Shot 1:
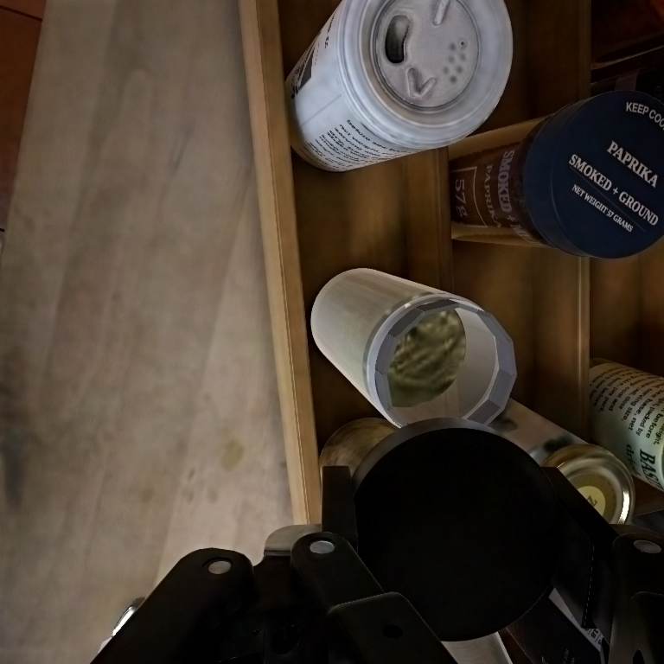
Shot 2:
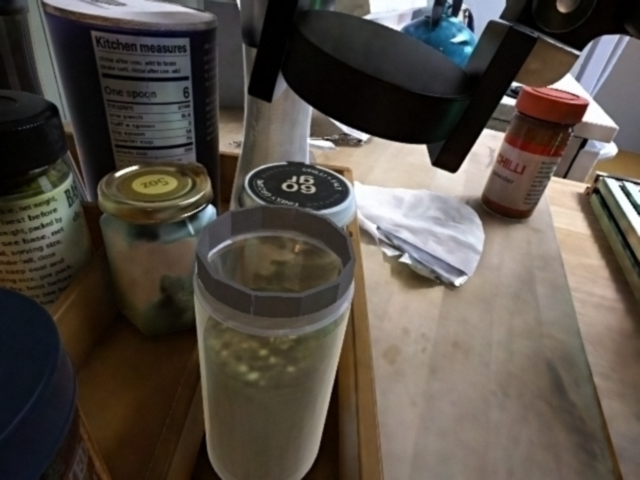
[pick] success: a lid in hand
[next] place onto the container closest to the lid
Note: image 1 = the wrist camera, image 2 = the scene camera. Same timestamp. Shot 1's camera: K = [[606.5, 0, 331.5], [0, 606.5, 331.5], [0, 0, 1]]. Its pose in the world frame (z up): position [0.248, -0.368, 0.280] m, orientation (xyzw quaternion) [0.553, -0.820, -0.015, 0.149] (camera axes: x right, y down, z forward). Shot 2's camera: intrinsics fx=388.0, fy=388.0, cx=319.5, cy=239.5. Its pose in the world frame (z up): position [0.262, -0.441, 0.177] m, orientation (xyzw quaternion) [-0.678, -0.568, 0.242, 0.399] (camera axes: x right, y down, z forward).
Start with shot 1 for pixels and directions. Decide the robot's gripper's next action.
Tilt the lid's rear end 11 degrees to the right and 8 degrees toward the bottom of the picture, pivoting on its leading end. Shift the lid 18.0 mm to the right and 25.5 mm toward the top of the picture. Then push it straight on.
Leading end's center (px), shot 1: (443, 517)
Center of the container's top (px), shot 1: (451, 374)
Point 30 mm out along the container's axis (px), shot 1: (499, 404)
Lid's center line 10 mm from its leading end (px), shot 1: (453, 533)
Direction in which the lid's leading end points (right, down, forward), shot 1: [-0.04, -0.07, 1.00]
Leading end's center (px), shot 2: (368, 94)
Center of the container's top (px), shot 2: (278, 243)
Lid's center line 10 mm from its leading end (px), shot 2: (383, 58)
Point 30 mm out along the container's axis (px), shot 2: (286, 141)
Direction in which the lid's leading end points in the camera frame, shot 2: [-0.29, 0.69, 0.66]
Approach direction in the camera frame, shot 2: [-0.13, 0.82, 0.56]
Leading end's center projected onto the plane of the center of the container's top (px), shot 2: (346, 210)
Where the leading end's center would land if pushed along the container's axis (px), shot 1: (394, 458)
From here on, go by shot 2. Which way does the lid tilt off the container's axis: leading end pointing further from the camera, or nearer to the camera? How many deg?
8 degrees further
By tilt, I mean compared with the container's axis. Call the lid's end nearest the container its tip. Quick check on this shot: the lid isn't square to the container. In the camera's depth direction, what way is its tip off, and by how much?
Away from the camera, 8°
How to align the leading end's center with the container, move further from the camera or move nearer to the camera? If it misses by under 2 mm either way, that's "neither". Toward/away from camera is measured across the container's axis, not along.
Nearer
